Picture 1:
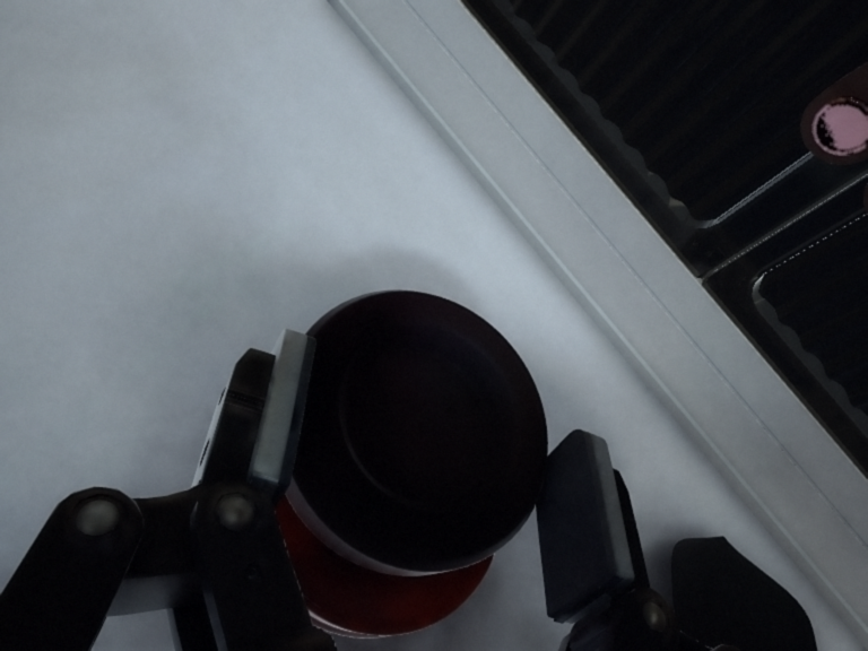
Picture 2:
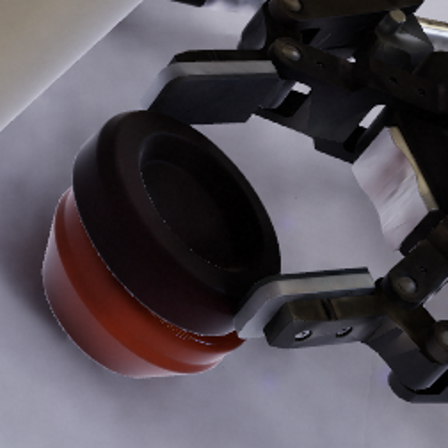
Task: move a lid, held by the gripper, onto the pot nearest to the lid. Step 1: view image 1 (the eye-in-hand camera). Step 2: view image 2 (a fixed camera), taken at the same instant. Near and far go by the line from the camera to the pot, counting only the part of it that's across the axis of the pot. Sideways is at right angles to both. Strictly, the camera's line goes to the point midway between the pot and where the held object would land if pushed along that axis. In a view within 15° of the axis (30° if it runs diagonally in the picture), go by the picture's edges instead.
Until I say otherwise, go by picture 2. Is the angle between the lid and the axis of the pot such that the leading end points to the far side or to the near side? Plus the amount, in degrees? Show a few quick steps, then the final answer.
If it were straight, the lid would be seen about 59° from end-on
It's seen about 60° from end-on
Its tail end leans 60 - 59 = 1° to the far side, so its leading end points to the near side
Final answer: near side, 1 degree
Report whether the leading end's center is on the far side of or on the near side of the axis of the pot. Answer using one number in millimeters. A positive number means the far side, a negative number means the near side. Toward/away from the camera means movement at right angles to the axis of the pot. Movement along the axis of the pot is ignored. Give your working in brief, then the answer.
Picture 2: leading end at [159, 236], pot at [173, 250]
Picture 1: leading end at [403, 434], pot at [388, 487]
Let g be the gap along the axis, d the offset away from picture 2's camera, and s the offset downward in picture 2
s ≈ -5.3 mm
In picture 2 it looks -0.4 mm out along the axis: 0.86 g + 0.51 d = -0.4
In picture 1 it looks -9.1 mm across the axis (down is positive): 0.97 d - 0.23 s = -9.1
Solving: g = 5.8 mm, d = -10.6 mm
Final answer: -10.6
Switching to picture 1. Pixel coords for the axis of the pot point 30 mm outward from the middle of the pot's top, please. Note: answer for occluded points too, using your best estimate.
[443, 453]
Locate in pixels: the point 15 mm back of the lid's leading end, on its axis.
[428, 415]
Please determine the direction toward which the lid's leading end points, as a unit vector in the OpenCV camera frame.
[-0.42, 0.41, 0.81]
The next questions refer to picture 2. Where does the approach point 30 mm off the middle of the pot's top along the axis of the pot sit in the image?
[245, 189]
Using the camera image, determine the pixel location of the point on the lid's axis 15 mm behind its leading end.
[196, 206]
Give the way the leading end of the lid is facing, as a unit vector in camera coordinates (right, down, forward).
[-0.67, 0.55, 0.50]
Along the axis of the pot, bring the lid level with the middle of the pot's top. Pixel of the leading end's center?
[145, 248]
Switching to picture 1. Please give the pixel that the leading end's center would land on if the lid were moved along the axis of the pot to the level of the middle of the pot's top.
[393, 441]
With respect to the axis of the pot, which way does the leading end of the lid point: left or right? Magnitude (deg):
right, 1 degree
